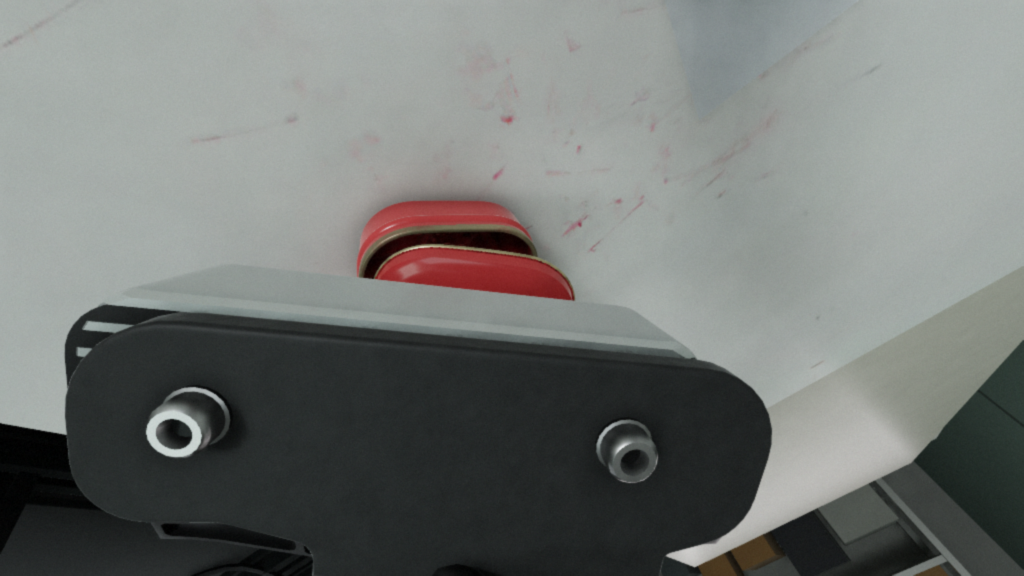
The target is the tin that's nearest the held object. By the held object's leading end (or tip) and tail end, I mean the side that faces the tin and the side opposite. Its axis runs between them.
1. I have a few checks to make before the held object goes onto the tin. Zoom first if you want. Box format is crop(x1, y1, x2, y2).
crop(200, 140, 550, 490)
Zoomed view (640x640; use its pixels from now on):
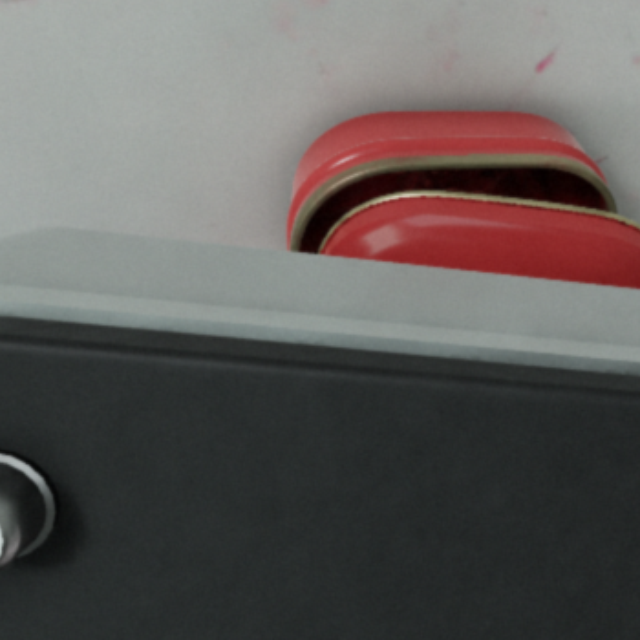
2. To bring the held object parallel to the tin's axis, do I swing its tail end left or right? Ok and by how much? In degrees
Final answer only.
right, 15°
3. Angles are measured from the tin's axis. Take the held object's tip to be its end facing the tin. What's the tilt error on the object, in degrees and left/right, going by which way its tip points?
15° right
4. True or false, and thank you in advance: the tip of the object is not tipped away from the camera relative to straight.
False
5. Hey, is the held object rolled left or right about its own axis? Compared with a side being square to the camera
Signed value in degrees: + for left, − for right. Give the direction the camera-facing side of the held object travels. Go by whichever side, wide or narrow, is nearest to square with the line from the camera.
-2
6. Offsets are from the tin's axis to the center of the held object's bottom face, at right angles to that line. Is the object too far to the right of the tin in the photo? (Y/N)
Y
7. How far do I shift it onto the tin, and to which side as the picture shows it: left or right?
5.7 mm to the left
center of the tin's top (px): (453, 358)
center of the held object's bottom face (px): (488, 408)
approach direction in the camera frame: [-0.29, -0.66, 0.69]
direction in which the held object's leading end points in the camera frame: [-0.03, -0.63, 0.78]
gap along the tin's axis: 18.9 mm
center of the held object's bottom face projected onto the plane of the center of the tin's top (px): (474, 355)
